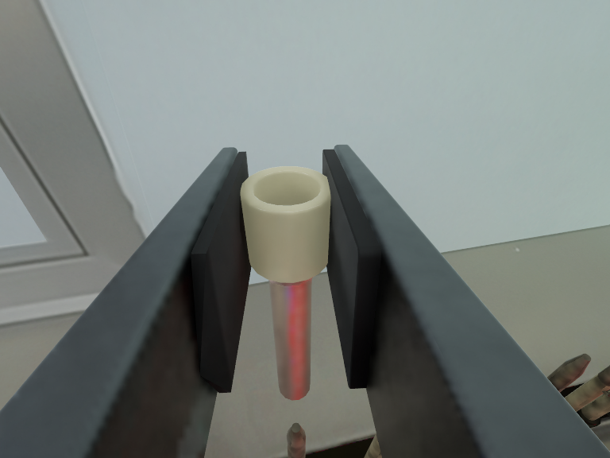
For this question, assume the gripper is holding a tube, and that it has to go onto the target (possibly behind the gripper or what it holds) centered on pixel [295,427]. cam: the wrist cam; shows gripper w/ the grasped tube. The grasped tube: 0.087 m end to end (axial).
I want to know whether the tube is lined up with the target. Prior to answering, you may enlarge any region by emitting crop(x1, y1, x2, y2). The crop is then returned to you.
crop(220, 310, 360, 450)
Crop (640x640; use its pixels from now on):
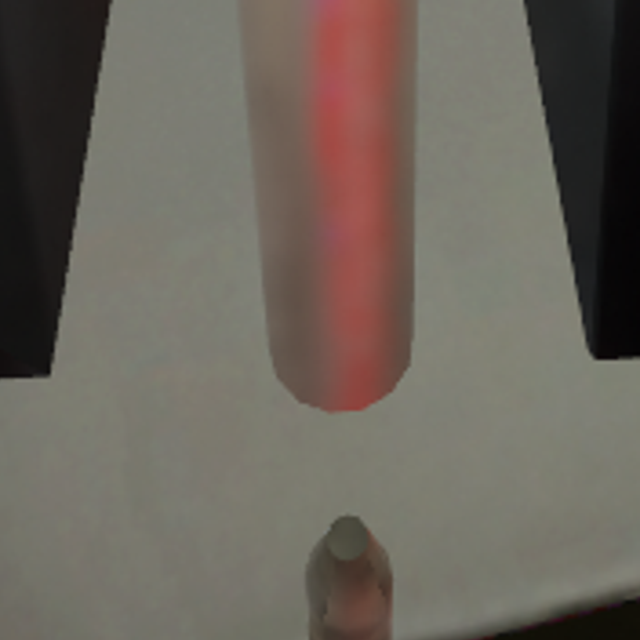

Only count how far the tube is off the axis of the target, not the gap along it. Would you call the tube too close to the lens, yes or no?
No

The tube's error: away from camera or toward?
Away from the camera.

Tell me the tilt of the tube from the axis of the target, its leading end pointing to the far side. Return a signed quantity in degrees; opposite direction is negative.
-6

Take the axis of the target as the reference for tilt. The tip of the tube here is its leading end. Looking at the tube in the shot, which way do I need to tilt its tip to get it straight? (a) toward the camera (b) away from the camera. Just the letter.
b
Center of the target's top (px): x=347, y=537
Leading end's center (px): x=341, y=340
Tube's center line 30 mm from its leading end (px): x=332, y=121
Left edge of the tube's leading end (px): x=267, y=343
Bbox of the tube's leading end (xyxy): [268, 274, 413, 411]
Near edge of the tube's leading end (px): x=342, y=413
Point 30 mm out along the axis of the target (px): x=344, y=416
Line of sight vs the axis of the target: 17 degrees
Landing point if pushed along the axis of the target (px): x=344, y=484
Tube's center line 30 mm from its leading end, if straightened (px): x=336, y=160
